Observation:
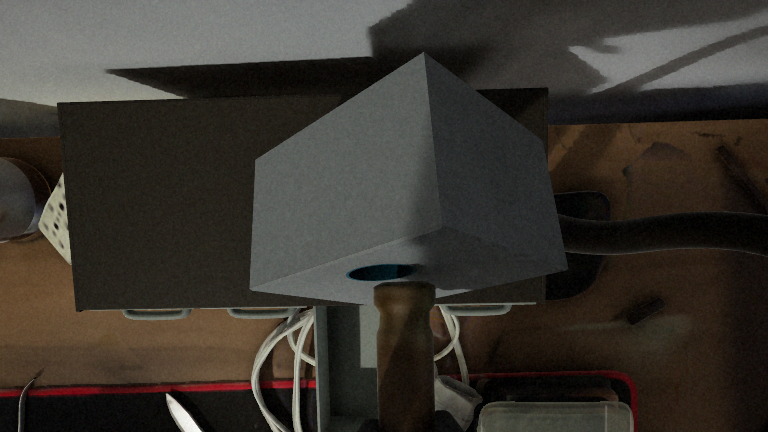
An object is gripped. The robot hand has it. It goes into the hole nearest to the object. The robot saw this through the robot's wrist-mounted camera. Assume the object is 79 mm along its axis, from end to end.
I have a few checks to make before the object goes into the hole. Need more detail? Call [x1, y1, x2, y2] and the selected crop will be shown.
[270, 132, 570, 432]
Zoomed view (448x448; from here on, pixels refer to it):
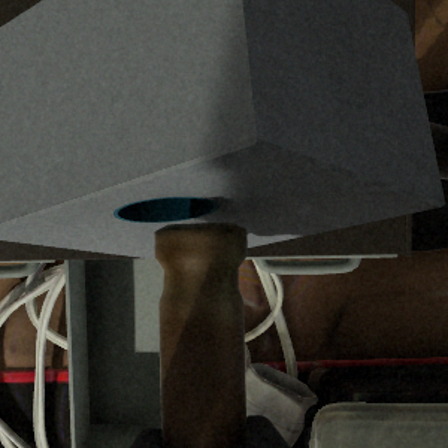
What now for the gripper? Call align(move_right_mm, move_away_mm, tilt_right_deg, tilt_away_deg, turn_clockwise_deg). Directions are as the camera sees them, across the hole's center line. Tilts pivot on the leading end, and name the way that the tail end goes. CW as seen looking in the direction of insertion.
align(-5.3, 2.3, 1, -11, 0)
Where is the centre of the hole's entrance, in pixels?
(166, 210)
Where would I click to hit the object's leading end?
(200, 223)
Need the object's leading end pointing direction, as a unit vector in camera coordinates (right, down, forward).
[-0.05, -0.98, 0.17]
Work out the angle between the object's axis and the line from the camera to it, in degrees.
88.3°
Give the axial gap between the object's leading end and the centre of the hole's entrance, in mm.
2.9 mm
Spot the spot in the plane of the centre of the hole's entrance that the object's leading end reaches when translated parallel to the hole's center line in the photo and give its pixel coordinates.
(198, 205)
